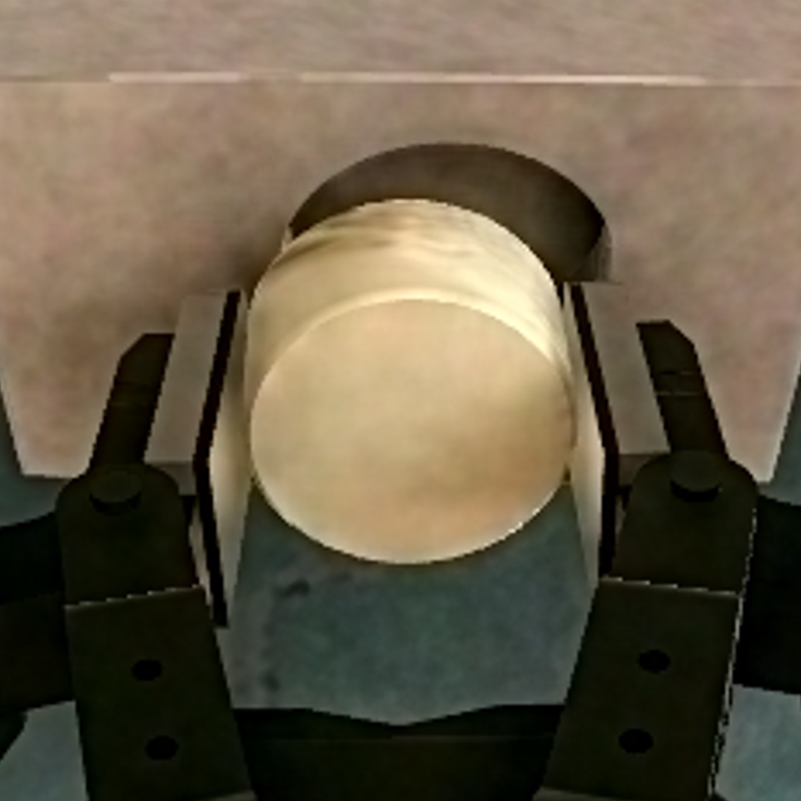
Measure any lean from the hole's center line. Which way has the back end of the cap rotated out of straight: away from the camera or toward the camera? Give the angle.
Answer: Toward the camera, 15°
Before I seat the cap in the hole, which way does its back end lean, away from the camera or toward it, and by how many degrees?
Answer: Toward the camera, by 15 degrees.
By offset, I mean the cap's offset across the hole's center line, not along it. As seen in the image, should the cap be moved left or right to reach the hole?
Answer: Right
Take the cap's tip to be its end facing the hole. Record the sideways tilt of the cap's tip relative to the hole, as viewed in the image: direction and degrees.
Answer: Left, 3°
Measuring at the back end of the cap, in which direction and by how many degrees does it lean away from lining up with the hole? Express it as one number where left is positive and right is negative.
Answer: -3°
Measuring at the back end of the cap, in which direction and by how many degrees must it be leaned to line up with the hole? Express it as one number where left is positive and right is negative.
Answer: +3°
